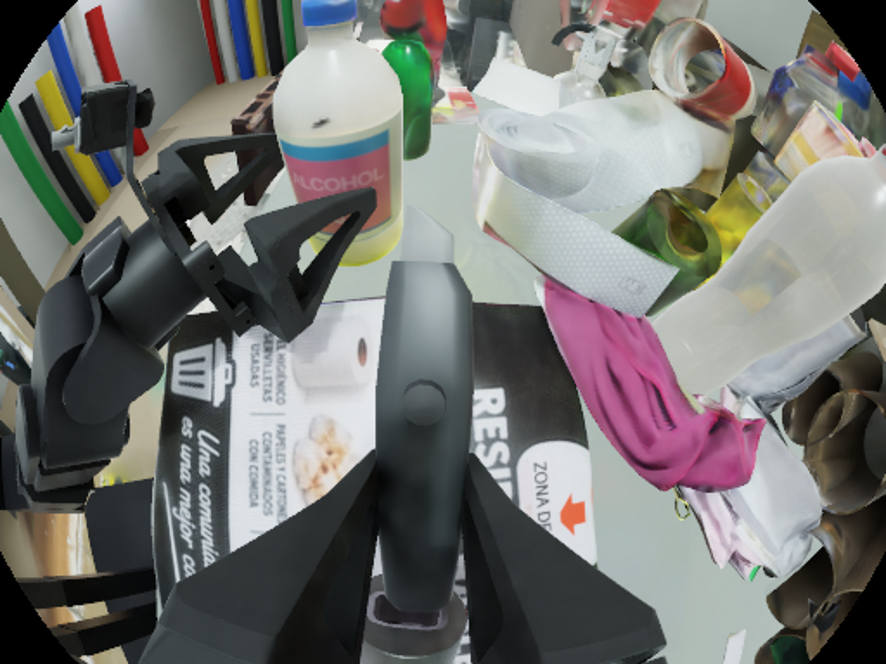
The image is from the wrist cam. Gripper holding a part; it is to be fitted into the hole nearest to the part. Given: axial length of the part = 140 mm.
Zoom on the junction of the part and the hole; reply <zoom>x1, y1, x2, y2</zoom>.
<zoom>290, 370, 550, 630</zoom>
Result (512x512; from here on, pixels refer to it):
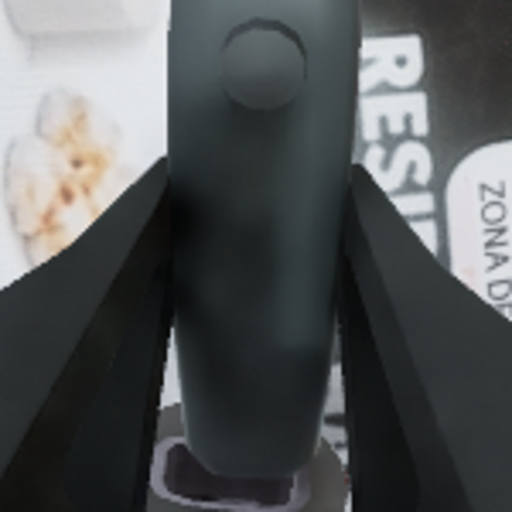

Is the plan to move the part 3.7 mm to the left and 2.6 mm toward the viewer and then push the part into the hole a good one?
No. Swing the part's rear end 5 deg to the right, pivoting on its leading end. Then make that move, and guide it straight in.
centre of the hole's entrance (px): (230, 474)
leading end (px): (252, 460)
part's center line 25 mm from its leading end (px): (254, 378)
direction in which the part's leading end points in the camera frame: [-0.05, 0.99, 0.09]
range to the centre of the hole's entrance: 14.7 cm
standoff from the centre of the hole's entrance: 2.4 mm
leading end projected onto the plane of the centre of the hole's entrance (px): (250, 467)
